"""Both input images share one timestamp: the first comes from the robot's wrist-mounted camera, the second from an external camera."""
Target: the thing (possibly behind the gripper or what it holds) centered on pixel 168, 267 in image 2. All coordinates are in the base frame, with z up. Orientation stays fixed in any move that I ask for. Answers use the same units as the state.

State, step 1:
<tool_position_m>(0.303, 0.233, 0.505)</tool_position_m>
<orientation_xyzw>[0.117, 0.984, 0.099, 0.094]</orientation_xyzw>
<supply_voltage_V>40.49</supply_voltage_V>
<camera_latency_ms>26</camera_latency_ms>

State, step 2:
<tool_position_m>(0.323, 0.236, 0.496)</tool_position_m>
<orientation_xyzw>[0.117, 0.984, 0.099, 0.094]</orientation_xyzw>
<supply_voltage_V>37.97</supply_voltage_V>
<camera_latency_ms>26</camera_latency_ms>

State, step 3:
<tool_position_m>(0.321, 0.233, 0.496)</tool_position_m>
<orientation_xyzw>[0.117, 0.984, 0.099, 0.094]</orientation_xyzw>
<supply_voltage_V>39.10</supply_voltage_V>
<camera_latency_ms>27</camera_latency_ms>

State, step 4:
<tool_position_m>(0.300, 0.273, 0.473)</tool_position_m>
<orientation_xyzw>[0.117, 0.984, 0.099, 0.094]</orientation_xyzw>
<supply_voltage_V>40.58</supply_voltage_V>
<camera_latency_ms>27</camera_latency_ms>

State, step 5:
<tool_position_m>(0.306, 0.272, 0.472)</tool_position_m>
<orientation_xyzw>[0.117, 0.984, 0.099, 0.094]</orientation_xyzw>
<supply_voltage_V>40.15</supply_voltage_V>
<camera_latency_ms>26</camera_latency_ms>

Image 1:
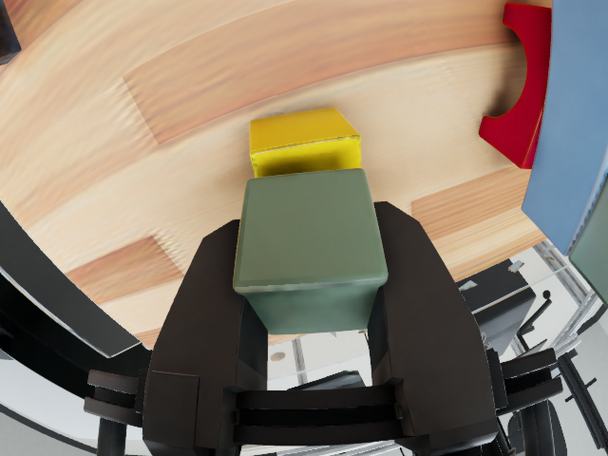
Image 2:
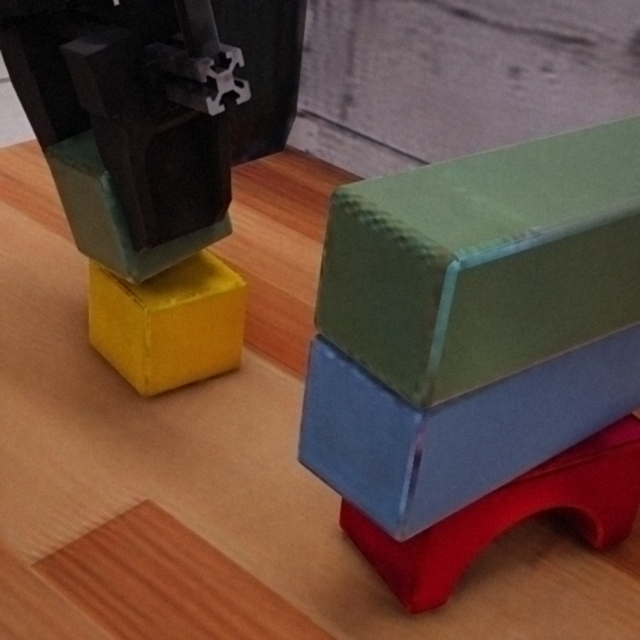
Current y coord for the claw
0.272 m
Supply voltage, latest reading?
40.15 V
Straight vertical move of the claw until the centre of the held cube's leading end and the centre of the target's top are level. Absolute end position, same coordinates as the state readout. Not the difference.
(0.306, 0.272, 0.466)
